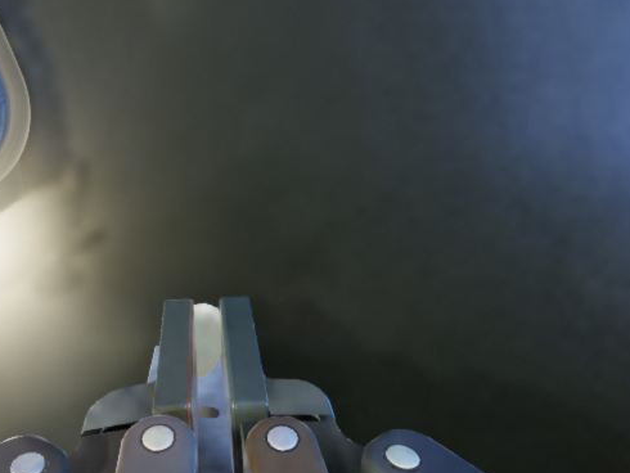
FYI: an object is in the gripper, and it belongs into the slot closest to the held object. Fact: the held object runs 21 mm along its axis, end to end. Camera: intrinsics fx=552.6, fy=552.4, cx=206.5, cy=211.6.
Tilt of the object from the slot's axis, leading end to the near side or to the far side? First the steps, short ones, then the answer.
If it were straight, the object would be seen about 58° from end-on
It's seen about 52° from end-on
Its back end leans 58 - 52 = 6° to the near side, so its leading end points to the far side
Final answer: Far side
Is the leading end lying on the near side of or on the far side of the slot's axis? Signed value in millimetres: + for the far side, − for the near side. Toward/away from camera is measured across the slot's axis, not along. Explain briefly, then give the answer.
Leading end at (196, 377), slot at (192, 410)
Gap along the axis ≈ 8.9 mm
Pushed straight in, it lands at (192, 408)
Its miss has a component of 2.0 px to the far side
Scale that way ≈ 2.46 px/mm
Offset = 2.0 / 2.46 = 0.8 mm
Final answer: 0.8
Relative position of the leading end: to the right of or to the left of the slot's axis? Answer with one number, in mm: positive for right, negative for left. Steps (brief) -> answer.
Leading end at (196, 377), slot at (192, 410)
Gap along the axis ≈ 8.9 mm
Pushed straight in, it lands at (192, 408)
Its miss has a component of 0.3 px right
Scale that way ≈ 4.01 px/mm
Offset = 0.3 / 4.01 = 0.1 mm
Final answer: 0.1
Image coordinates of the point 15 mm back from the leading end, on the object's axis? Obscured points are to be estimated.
(202, 325)
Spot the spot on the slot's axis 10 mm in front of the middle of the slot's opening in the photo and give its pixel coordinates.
(195, 375)
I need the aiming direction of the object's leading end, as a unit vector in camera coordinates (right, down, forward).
[-0.10, 0.93, 0.36]
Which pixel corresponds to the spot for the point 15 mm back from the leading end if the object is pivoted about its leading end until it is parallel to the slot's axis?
(202, 322)
